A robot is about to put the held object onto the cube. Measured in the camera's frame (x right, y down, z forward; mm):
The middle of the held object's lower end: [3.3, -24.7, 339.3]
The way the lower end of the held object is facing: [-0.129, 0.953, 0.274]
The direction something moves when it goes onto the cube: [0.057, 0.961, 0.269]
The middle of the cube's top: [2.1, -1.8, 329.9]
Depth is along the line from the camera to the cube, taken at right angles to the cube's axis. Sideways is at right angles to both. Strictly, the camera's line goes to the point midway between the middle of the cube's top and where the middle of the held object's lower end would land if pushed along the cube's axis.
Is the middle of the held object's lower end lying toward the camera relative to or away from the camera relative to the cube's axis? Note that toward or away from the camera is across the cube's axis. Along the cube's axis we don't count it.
Away

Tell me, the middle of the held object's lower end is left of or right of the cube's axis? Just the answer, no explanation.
Right

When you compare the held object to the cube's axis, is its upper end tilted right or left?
Right
